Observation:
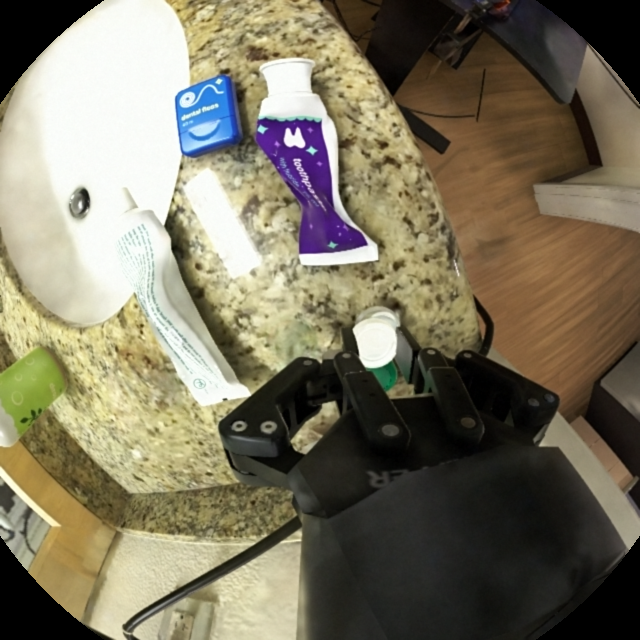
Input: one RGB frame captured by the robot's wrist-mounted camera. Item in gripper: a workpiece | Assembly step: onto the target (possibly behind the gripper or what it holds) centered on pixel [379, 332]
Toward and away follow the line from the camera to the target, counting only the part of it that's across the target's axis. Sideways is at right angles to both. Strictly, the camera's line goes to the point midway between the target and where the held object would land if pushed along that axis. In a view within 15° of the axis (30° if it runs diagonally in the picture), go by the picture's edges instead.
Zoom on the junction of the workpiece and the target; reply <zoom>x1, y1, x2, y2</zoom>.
<zoom>320, 270, 430, 380</zoom>
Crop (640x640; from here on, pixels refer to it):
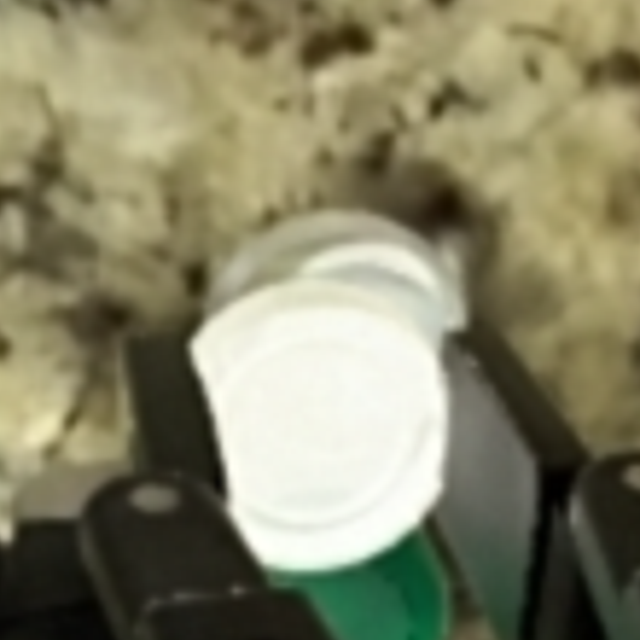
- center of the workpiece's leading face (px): (306, 416)
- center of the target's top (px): (347, 361)
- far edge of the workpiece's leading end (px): (356, 530)
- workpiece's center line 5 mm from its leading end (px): (313, 433)
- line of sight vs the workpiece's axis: 25°
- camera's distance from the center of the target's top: 18.2 cm
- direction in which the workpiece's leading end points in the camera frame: [0.02, -0.31, 0.95]
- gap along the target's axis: 7.8 mm
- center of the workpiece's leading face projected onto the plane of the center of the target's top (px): (294, 385)
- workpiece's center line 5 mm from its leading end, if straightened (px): (314, 437)

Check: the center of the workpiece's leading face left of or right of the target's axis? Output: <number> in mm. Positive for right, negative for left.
-6.8

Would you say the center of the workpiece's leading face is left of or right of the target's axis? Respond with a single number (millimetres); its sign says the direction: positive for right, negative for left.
-6.8

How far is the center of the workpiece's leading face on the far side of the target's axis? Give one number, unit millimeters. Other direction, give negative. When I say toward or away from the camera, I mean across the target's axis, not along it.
0.0
